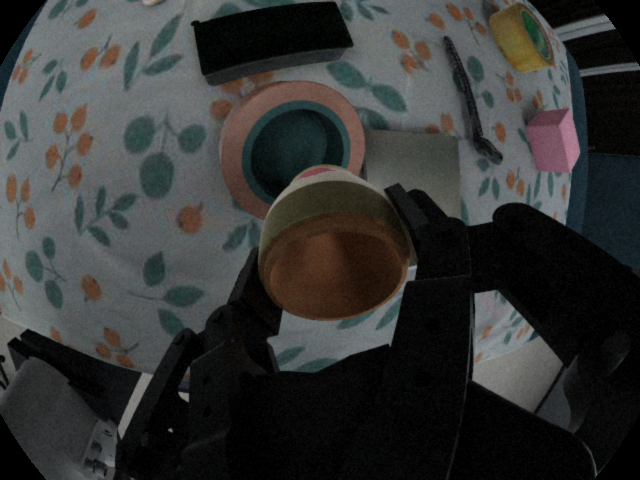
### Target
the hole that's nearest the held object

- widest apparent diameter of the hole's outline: 98 px
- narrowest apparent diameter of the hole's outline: 87 px
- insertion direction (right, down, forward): [-0.40, -0.55, 0.73]
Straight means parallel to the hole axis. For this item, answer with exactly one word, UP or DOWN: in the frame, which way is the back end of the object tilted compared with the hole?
DOWN
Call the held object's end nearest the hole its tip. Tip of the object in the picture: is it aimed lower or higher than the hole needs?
higher
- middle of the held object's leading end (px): (324,199)
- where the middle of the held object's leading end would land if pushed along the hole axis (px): (304,178)
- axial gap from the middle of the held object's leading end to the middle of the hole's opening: 29.7 mm
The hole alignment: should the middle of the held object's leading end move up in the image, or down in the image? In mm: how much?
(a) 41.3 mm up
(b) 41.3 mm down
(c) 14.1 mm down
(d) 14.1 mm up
d
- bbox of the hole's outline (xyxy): [250, 109, 343, 202]
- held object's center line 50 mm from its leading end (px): (335,271)
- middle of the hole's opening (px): (299,157)
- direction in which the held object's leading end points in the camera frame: [-0.07, -0.65, 0.75]
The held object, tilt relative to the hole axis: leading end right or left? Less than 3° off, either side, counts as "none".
right
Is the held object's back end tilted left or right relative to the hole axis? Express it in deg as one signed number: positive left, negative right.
20
